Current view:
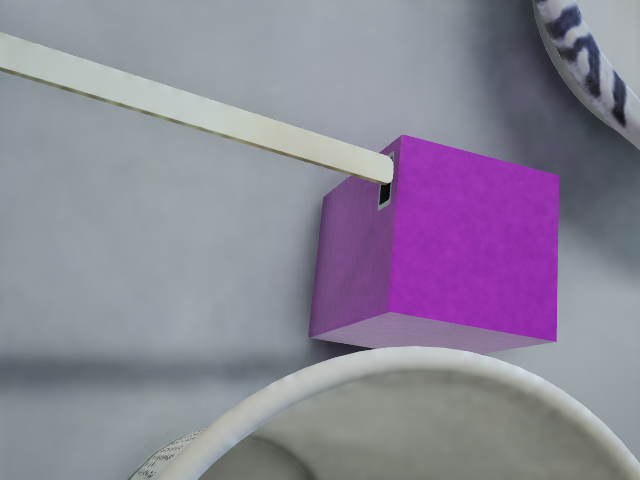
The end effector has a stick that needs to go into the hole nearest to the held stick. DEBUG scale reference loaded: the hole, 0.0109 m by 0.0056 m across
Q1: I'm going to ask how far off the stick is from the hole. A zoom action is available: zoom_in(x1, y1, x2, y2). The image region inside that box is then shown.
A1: zoom_in(270, 80, 470, 280)
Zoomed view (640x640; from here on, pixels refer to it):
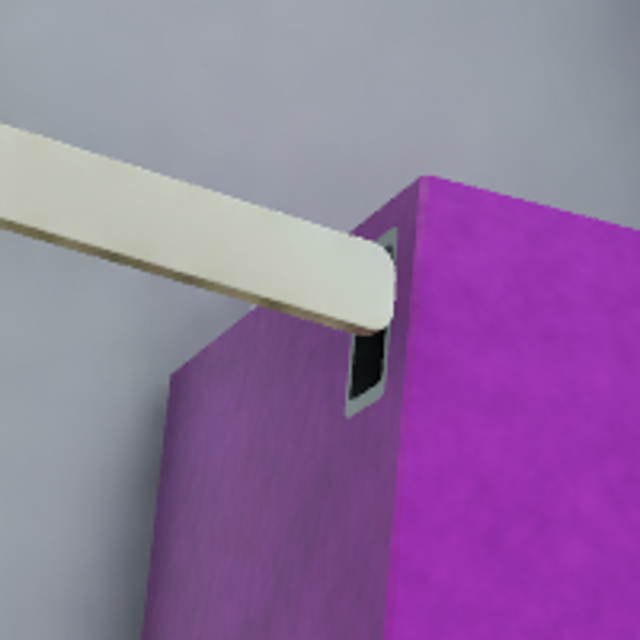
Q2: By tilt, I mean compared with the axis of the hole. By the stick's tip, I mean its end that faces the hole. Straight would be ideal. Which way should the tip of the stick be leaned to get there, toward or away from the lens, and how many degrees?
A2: Toward the lens, 8°
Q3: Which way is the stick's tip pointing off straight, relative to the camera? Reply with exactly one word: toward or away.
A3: away
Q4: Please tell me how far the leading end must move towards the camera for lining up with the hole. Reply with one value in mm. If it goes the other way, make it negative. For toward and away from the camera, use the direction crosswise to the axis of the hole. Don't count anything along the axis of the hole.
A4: -9.7
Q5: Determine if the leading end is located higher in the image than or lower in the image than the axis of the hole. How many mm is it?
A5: Higher, 2.2 mm
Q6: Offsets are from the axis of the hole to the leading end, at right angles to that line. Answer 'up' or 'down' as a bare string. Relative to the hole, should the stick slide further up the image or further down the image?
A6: down
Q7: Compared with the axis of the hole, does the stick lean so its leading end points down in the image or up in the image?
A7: Down
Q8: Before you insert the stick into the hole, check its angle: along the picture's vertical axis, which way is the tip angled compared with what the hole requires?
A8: Down
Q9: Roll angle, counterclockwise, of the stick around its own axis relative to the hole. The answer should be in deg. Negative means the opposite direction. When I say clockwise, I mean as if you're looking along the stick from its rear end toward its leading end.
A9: +5
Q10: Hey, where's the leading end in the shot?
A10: [390, 296]
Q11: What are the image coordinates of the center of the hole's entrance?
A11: [371, 322]
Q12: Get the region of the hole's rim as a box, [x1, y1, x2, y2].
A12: [349, 241, 393, 402]
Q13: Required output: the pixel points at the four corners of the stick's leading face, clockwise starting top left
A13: [385, 257], [397, 250], [395, 335], [383, 342]
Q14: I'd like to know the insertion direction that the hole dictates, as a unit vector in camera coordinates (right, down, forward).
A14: [0.93, 0.19, 0.31]
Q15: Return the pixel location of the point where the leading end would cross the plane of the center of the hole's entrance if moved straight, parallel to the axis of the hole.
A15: [429, 305]
